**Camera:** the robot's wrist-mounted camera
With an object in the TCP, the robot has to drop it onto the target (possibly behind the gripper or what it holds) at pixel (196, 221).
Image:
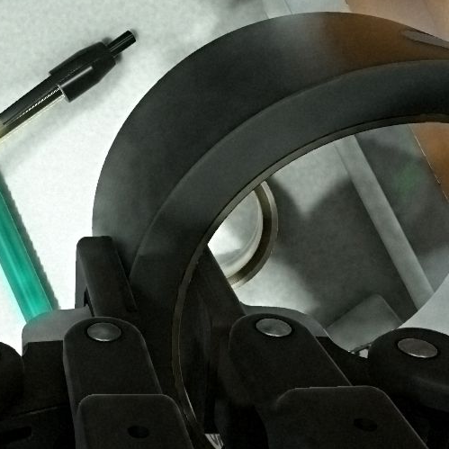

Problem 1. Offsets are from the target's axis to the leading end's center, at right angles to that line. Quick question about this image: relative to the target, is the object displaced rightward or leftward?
It's displaced rightward.

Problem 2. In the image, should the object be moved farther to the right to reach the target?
No

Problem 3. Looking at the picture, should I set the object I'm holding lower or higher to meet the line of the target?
lower

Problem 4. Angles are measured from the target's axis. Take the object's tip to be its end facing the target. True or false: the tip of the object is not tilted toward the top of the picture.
False

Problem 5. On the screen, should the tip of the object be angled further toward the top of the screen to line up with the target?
No

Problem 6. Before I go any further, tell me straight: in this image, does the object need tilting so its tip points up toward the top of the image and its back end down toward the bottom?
No

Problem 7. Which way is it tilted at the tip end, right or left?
left
